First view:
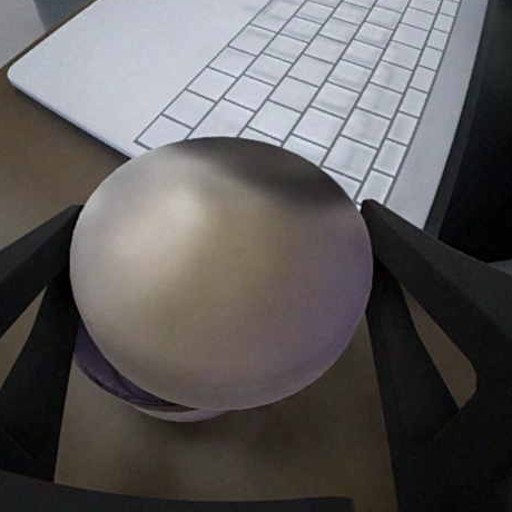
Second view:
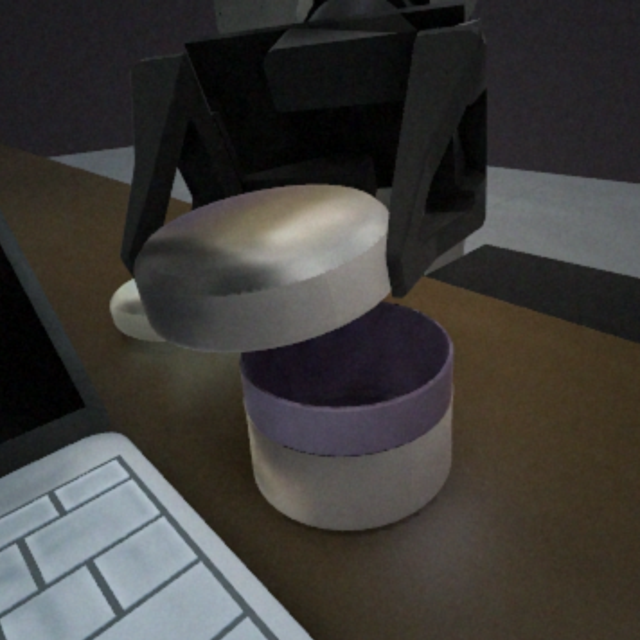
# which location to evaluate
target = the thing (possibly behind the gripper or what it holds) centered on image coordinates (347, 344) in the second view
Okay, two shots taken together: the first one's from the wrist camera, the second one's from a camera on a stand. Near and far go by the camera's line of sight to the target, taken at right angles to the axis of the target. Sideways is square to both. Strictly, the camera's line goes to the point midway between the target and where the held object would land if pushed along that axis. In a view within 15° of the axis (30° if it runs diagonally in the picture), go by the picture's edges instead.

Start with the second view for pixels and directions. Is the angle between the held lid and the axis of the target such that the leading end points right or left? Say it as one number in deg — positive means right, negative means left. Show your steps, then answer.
Leading end at (278, 282)
10 mm back along its center line: (269, 250)
If it were straight, that would be at (274, 248)
The difference has a component of 4.2 px left
At about 3.69 px/mm, that's 4.2 / 3.69 = 1.1 mm
Its tail end leans asin(1.1 / 10) = 6° that way, so its leading end points right
=> 6
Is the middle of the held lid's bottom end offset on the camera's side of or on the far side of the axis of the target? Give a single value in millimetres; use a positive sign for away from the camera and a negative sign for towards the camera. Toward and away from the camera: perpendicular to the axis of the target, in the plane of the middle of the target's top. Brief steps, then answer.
The second view: leading end at (278, 282), target at (347, 344)
The first view: leading end at (221, 273), target at (160, 300)
Let g be the gap along the axis, d the offset away from the second view's camera, and s the offset to the right in the second view
s ≈ -18.2 mm
In the second view it looks 18.8 mm out along the axis: 0.86 g + 0.5 d + 0.04 s = 18.8
In the first view it looks -1.9 mm out along the axis: 0.38 g - 0.9 d + 0.22 s = -1.9
Solving: g = 19.3 mm, d = 5.8 mm
=> 5.8
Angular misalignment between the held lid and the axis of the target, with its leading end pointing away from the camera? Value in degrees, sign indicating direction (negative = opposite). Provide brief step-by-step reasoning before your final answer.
Leading end at (278, 282)
10 mm back along its center line: (269, 250)
If it were straight, that would be at (274, 248)
The difference has a component of 0.8 px towards the camera
At about 1.2 px/mm, that's 0.8 / 1.2 = 0.7 mm
Its tail end leans asin(0.7 / 10) = 4° that way, so its leading end points away from the camera
=> 4
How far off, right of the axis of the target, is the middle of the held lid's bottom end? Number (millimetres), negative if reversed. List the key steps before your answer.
Leading end at (278, 282), target at (347, 344)
Gap along the axis ≈ 19.2 mm
Pushed straight on, it lands at (285, 340)
Its miss has a component of 60.9 px left
Scale that way ≈ 3.34 px/mm
Offset = 60.9 / 3.34 = 18.2 mm
=> -18.2
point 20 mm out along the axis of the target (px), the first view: (144, 274)
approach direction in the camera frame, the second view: [0.02, 0.88, 0.47]
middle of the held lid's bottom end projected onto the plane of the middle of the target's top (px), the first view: (227, 298)
